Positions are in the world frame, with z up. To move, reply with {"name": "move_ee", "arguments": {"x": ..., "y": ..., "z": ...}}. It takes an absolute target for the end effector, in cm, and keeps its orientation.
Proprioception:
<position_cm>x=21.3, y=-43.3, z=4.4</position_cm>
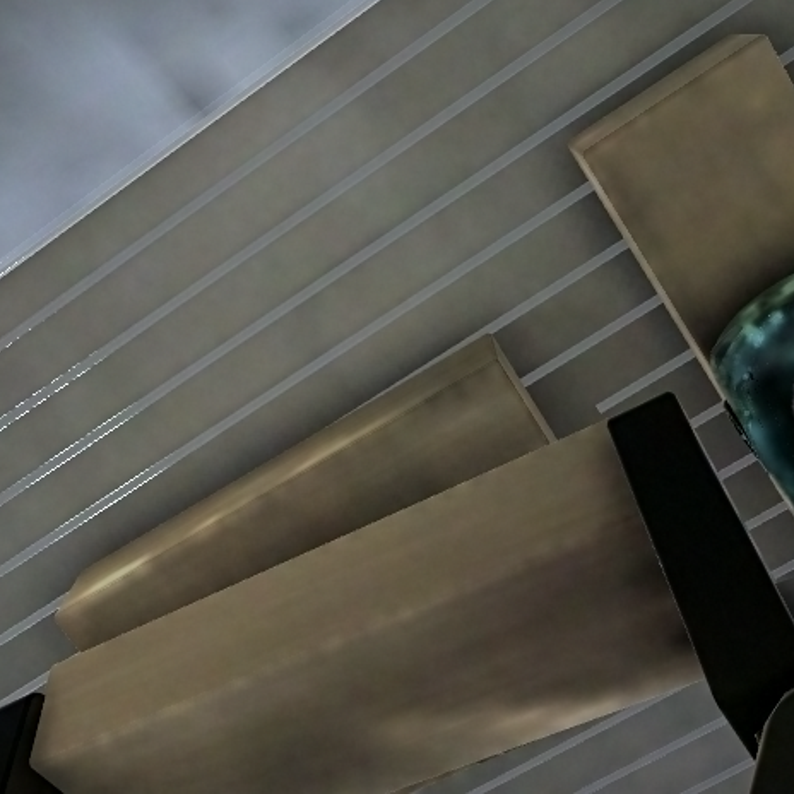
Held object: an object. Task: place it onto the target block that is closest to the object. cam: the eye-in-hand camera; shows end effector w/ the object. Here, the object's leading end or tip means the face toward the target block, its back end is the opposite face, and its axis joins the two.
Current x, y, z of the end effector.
x=21.3, y=-43.3, z=4.4

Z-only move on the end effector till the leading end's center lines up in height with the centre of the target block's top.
{"name": "move_ee", "arguments": {"x": 21.3, "y": -43.3, "z": 1.9}}
